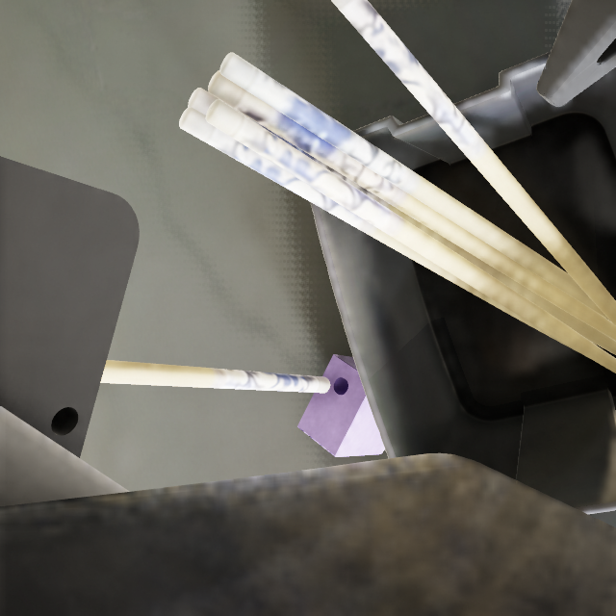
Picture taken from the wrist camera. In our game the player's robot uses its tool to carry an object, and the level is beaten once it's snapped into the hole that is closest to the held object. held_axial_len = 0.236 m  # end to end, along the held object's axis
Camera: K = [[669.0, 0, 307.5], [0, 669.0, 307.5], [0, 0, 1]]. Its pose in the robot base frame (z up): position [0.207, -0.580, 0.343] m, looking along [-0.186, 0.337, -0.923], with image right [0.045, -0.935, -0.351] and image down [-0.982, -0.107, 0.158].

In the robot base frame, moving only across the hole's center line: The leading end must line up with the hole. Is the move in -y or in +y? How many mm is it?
7.1 mm -y

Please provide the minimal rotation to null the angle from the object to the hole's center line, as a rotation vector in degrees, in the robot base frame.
[1, 1, 0]

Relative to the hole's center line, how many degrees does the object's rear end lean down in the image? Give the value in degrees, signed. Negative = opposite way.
+1

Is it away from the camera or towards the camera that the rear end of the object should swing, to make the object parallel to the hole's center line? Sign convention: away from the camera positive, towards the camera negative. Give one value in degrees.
-1

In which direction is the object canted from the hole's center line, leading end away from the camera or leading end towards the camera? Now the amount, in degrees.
1 deg towards

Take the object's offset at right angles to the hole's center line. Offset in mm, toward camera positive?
-7.4 mm

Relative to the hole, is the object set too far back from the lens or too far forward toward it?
Too far back from the lens, 7.4 mm.
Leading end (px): [324, 385]
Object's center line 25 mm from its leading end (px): [292, 382]
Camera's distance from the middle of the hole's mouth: 31.2 cm
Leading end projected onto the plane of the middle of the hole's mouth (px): [327, 385]
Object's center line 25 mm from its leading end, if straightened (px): [292, 382]
